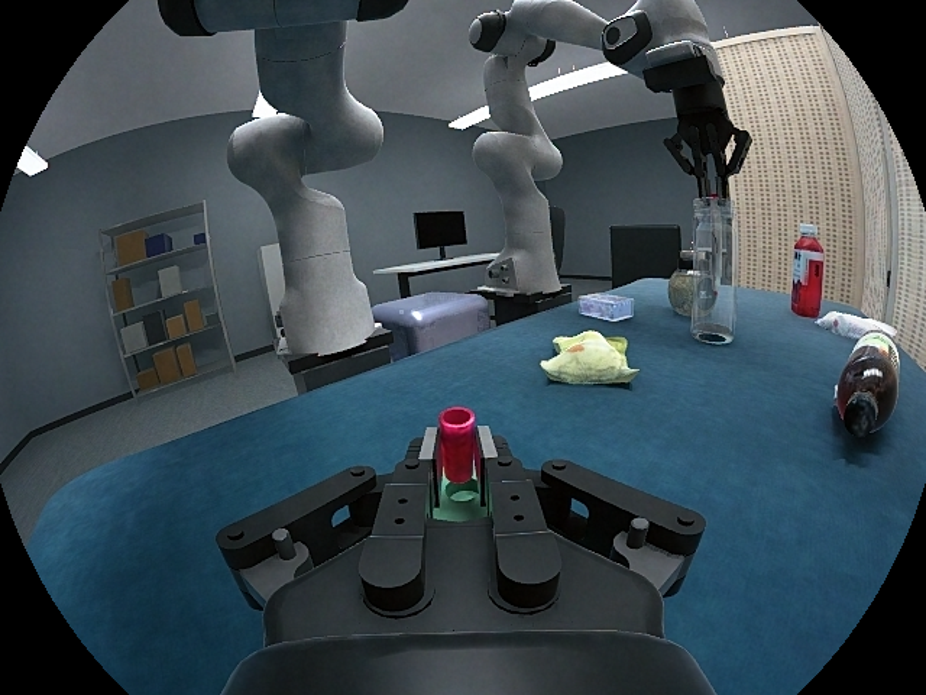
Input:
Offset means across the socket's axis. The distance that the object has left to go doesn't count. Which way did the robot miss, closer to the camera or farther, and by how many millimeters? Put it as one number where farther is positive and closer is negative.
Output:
-4.1 mm
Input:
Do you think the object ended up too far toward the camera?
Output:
Yes
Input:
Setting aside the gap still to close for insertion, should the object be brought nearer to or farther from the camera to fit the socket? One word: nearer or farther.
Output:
farther
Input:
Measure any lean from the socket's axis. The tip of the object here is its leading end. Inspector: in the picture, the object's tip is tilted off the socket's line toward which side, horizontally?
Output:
Left
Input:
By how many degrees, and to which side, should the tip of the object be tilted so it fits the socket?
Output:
4° to the right
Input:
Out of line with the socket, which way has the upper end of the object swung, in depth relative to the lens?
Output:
Toward the lens
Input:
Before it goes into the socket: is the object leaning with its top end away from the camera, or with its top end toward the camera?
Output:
toward
